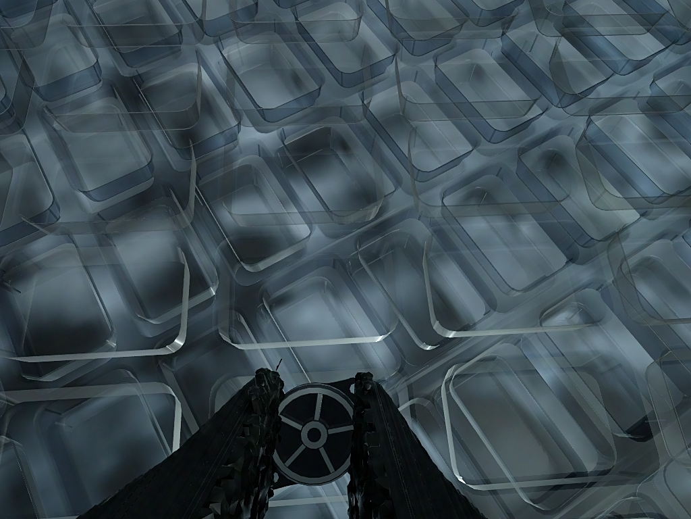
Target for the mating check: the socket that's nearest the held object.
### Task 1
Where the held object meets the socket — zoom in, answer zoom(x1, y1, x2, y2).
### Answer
zoom(80, 99, 500, 519)
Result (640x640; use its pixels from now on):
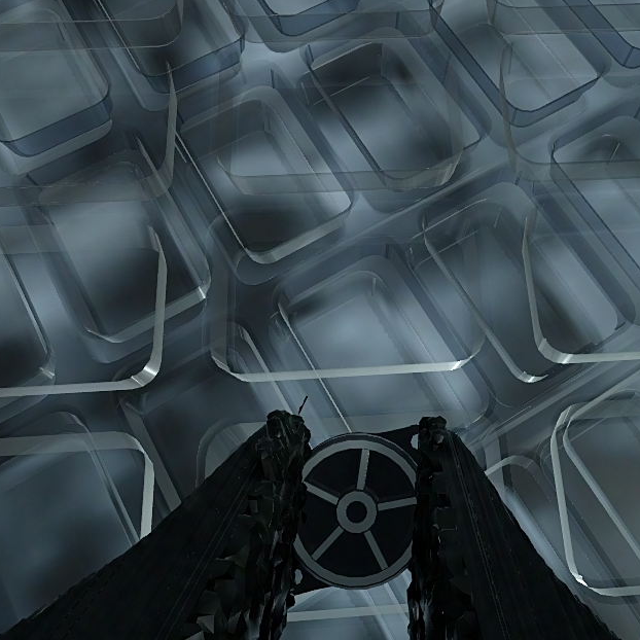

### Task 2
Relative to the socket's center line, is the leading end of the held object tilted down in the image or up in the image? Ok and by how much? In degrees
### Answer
up, 12.4 deg

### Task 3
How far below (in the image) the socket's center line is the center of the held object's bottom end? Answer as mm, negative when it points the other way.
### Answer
-0.4
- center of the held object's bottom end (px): [358, 505]
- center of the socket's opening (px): [355, 510]
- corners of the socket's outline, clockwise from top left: [203, 422], [497, 403], [521, 605], [195, 631]
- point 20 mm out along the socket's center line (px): [352, 493]
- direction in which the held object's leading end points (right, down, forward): [-0.03, 0.21, 0.98]

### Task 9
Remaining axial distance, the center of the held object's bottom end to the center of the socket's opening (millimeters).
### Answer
Can't tell exactly from nearly end-on: about 0 to 10 mm. A look from the side would settle it.
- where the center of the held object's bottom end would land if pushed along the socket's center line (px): [358, 507]
